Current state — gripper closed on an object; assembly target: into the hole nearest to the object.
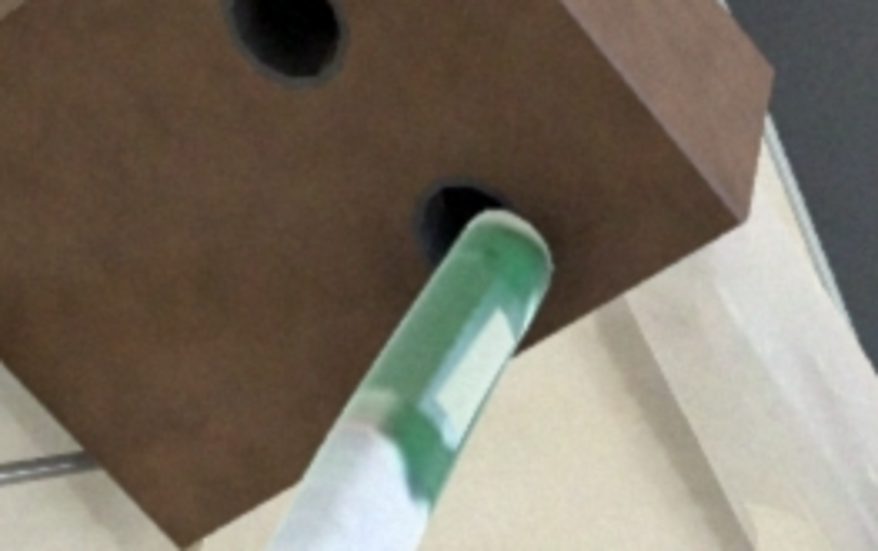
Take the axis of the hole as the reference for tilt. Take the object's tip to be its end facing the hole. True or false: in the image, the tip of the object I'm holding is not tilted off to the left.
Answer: True
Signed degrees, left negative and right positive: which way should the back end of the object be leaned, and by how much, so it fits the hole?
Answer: +7.9°
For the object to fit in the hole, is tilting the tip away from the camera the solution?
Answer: Yes
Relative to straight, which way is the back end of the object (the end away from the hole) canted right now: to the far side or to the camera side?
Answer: Far side
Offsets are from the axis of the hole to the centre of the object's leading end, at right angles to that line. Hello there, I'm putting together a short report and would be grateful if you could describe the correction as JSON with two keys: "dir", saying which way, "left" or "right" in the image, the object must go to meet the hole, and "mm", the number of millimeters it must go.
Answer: {"dir": "left", "mm": 4}
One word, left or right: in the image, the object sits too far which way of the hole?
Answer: right
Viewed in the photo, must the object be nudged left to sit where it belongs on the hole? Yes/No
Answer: Yes
